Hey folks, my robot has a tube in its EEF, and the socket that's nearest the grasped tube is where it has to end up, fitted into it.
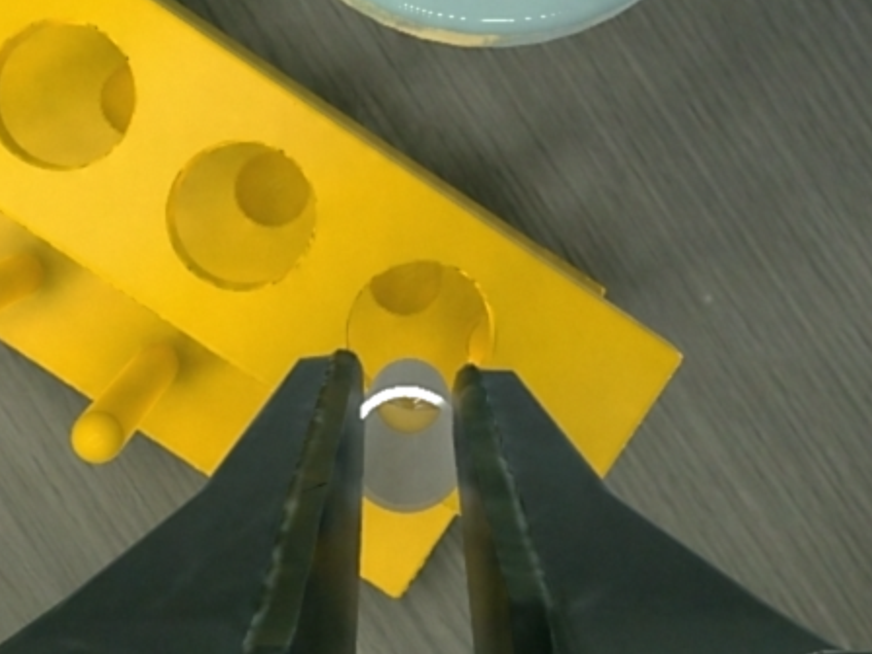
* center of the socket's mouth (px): [421, 334]
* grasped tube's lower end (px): [409, 395]
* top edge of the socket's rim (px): [421, 261]
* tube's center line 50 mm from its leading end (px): [407, 426]
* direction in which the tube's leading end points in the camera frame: [0.00, 0.10, 1.00]
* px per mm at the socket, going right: 6.8
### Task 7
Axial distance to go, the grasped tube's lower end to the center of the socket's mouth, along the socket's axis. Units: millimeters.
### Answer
Can't tell exactly from nearly end-on: about 0 to 5 mm. A look from the side would help.
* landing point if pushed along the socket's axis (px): [408, 393]
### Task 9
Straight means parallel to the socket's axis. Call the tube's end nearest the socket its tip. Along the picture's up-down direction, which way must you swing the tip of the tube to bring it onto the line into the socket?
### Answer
Upward
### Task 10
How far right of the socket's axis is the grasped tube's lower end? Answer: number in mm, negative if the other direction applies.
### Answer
-1.9
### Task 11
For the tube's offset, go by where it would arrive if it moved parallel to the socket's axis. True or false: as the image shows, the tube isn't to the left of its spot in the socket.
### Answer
False
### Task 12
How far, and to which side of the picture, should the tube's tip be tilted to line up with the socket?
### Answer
2° to the left
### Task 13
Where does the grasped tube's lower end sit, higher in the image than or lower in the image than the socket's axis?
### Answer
lower
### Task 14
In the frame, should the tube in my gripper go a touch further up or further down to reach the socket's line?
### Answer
up
